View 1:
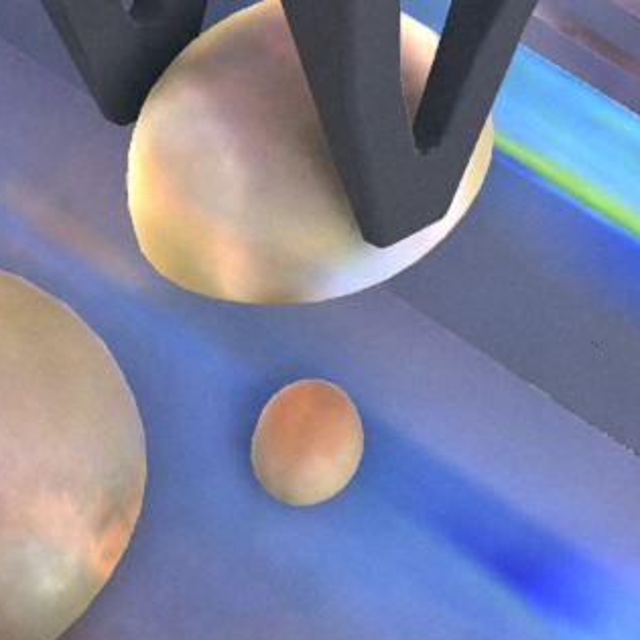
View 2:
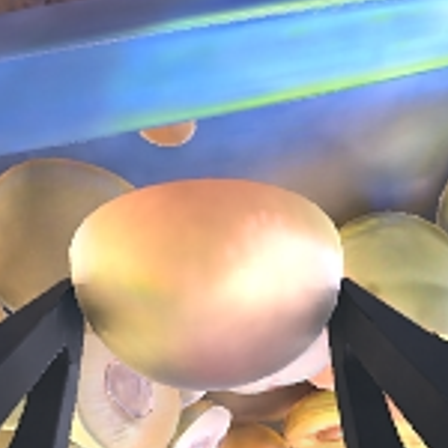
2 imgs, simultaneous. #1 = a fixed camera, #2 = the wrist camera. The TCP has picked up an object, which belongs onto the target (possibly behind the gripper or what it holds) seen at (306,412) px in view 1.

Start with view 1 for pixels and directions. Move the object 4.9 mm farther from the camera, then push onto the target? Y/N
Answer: No. That move goes the wrong way. Swing the object's rear end 14 degrees right and 6 degrees closer to the camera, pivoting on its leading end. Move the object 4.9 mm closer to the camera. Then slide it straight on.
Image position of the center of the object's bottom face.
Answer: (312,173)
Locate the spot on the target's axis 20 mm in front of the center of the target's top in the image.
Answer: (305,334)
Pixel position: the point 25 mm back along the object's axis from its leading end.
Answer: (270,51)
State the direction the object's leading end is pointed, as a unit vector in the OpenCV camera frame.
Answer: [0.24, 0.65, 0.72]
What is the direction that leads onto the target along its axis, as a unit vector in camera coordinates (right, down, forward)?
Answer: [0.01, 0.59, 0.80]
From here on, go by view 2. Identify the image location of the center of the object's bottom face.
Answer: (207,265)
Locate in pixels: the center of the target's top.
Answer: (168,130)
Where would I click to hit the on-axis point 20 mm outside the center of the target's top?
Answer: (184,177)
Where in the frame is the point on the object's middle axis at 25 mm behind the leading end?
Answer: (209,377)
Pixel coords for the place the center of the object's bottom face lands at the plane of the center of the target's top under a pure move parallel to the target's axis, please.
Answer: (158,118)
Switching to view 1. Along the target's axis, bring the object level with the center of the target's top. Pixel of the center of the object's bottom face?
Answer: (315,388)
